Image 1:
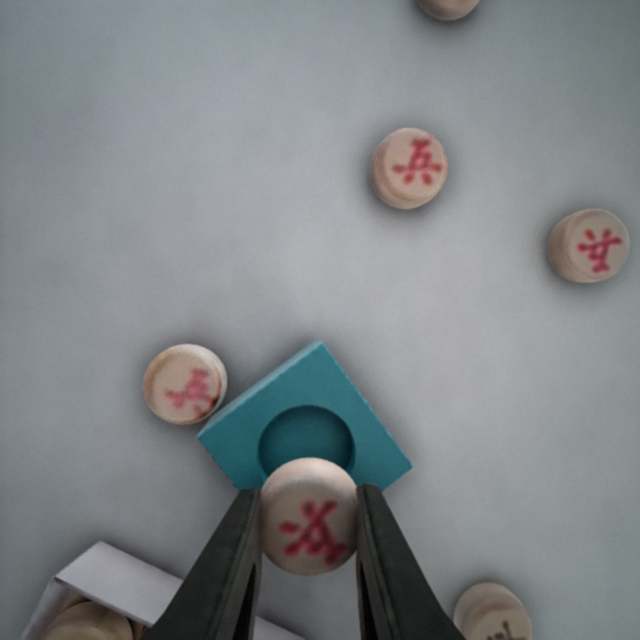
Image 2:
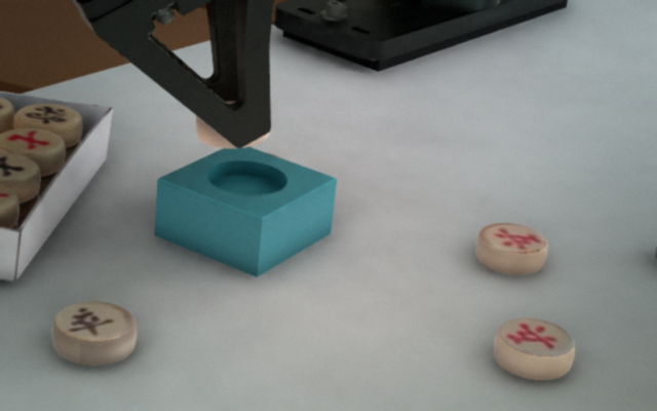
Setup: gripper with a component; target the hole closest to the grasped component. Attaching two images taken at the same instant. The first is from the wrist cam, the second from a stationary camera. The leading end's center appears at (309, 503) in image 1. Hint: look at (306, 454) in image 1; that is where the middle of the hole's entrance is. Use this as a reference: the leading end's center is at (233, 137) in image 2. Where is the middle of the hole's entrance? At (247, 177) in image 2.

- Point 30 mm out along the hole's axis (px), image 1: (312, 503)
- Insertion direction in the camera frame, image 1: [-0.08, -0.01, 1.00]
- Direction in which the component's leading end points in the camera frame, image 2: [0.01, 0.92, 0.39]
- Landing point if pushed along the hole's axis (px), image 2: (230, 178)
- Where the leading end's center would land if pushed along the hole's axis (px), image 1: (306, 476)
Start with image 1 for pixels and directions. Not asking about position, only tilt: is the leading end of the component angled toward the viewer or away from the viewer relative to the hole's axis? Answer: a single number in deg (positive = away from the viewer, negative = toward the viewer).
-5
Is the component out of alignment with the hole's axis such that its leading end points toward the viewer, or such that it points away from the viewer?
Toward
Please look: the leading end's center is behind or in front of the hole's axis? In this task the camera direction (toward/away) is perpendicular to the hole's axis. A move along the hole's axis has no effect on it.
Behind
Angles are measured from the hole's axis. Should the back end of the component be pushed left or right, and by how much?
Right, 5°
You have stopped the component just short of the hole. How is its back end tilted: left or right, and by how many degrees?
Left, 5°
